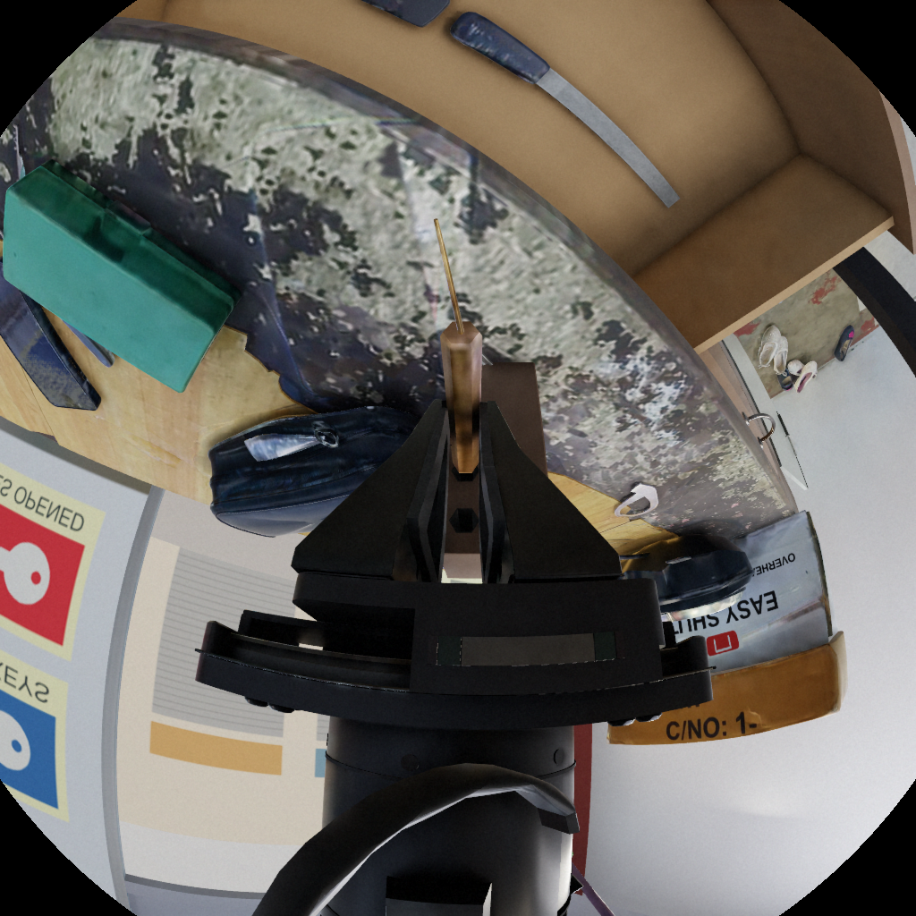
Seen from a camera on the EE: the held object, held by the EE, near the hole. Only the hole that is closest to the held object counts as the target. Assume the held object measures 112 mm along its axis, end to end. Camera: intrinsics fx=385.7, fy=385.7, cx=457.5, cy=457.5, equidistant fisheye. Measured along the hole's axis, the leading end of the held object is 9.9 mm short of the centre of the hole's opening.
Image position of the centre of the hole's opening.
x=465, y=470
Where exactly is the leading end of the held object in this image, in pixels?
x=465, y=464
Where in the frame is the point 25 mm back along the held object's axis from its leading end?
x=464, y=434
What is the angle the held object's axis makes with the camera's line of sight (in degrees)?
26.1
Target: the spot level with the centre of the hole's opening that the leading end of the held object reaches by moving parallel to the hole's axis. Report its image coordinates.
x=466, y=475
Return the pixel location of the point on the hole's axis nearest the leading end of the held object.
x=464, y=459
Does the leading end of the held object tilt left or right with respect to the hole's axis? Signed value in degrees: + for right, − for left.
-0.8
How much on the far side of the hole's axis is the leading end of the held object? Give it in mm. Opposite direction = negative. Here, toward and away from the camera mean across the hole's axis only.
-2.4
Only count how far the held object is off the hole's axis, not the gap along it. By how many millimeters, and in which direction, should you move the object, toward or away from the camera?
2.4 mm away from the camera
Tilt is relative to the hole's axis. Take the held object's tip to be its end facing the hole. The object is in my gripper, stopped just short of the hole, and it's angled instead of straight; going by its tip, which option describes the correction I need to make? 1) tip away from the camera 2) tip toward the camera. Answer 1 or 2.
2
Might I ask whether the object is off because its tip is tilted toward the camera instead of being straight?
No
